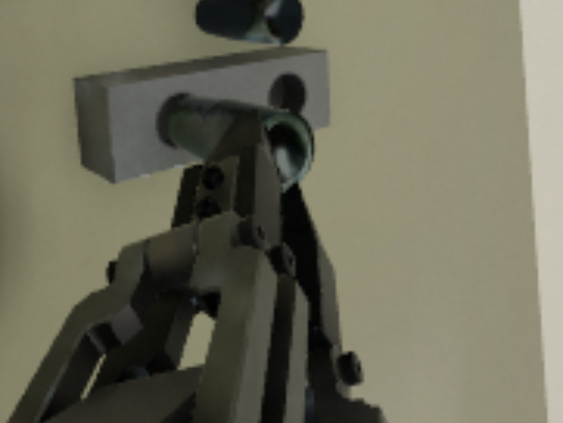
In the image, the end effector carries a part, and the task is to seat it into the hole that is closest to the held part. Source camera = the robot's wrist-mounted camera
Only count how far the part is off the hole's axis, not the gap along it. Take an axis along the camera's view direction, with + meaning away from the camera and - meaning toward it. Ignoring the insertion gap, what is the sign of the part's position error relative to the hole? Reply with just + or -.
-
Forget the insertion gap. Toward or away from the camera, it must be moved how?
Away from the camera
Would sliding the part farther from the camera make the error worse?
No
